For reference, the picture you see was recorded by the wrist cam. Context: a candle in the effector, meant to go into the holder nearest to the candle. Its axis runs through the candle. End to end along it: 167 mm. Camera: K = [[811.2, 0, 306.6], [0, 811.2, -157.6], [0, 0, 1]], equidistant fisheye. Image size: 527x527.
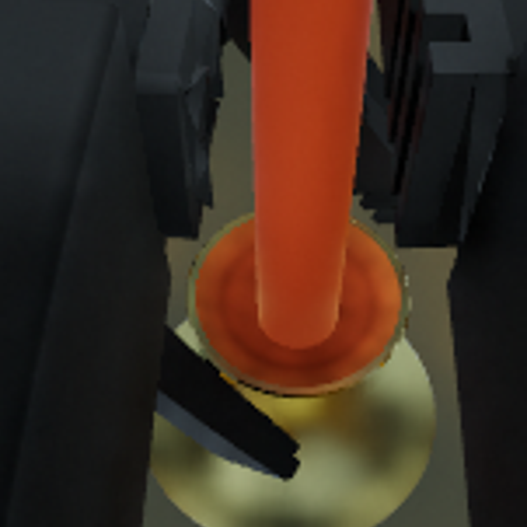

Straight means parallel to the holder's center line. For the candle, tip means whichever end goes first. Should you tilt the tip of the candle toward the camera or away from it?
away
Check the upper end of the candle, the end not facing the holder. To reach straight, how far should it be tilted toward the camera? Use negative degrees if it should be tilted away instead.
3°
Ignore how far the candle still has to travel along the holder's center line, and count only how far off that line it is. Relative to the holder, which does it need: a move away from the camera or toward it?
away
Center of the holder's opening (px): (298, 294)
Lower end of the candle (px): (297, 317)
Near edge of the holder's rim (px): (290, 383)
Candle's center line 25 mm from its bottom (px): (301, 230)
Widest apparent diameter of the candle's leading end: 79 px
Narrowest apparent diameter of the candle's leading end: 66 px
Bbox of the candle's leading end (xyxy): [258, 285, 336, 351]
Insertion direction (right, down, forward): [-0.04, 0.84, 0.55]
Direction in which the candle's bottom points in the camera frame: [-0.03, 0.87, 0.50]
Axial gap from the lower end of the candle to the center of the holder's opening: 3.7 mm
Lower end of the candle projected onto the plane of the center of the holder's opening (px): (296, 326)
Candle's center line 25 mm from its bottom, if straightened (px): (304, 240)
